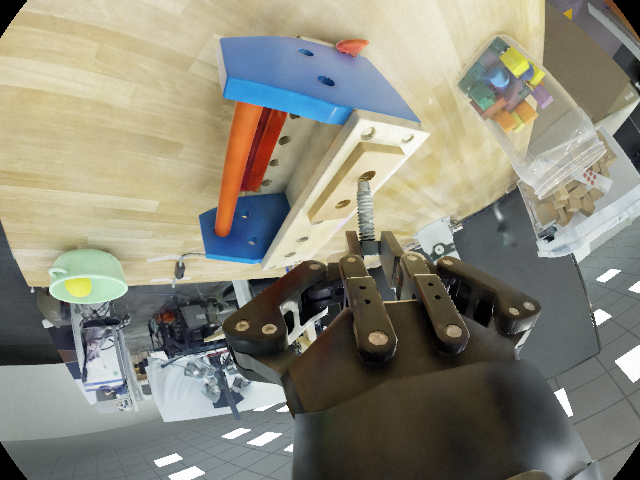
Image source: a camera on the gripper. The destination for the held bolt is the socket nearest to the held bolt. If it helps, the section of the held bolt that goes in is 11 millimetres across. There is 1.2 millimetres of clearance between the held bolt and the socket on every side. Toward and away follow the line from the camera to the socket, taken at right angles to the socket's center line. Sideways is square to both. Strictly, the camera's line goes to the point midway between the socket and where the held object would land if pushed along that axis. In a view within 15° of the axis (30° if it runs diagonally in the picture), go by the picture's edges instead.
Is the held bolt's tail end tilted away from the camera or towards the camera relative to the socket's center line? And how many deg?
away, 6°
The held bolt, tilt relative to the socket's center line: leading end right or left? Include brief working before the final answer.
Leading end at (363, 182)
50 mm back along its center line: (368, 254)
If it were straight, that would be at (394, 246)
The difference has a component of 27.8 px left
At about 1.53 px/mm, that's 27.8 / 1.53 = 18.2 mm
Its tail end leans asin(18.2 / 50) = 21° that way, so its leading end points right
Answer: right
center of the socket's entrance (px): (367, 176)
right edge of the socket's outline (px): (375, 172)
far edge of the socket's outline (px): (369, 180)
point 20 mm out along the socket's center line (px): (379, 200)
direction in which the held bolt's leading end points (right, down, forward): [-0.04, -0.99, 0.10]
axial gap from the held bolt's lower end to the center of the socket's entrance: 3.8 mm
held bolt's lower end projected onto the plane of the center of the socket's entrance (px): (361, 178)
